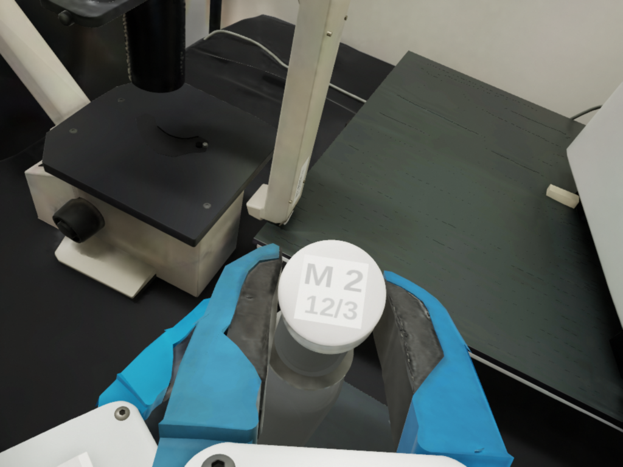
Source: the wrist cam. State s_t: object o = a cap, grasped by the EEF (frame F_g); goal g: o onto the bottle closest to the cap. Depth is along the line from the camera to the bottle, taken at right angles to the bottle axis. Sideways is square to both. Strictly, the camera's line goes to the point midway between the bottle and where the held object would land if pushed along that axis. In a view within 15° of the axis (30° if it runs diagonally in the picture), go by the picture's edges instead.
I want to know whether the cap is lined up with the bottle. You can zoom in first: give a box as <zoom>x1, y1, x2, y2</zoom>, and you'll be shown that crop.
<zoom>250, 240, 450, 440</zoom>
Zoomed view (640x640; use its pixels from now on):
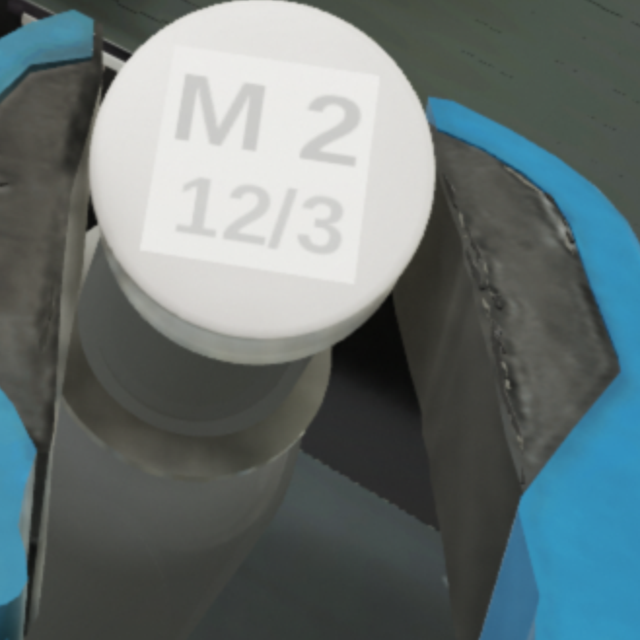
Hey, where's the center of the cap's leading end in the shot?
(255,202)
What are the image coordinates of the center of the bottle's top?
(231,243)
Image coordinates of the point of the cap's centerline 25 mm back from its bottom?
(261,164)
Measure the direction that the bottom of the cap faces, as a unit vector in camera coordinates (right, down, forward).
[0.01, 0.32, 0.95]
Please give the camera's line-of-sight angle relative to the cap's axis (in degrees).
9.9 deg
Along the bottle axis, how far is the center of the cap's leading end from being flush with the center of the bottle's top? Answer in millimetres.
11 mm
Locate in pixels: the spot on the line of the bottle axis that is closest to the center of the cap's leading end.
(251,200)
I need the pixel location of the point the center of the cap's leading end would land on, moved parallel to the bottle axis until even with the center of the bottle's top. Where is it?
(235,244)
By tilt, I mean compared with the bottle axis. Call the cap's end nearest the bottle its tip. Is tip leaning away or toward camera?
away
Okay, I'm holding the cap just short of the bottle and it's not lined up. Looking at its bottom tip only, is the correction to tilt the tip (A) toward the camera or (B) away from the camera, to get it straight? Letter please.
A
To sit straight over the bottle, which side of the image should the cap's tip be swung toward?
Left
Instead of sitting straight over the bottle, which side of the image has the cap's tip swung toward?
Right
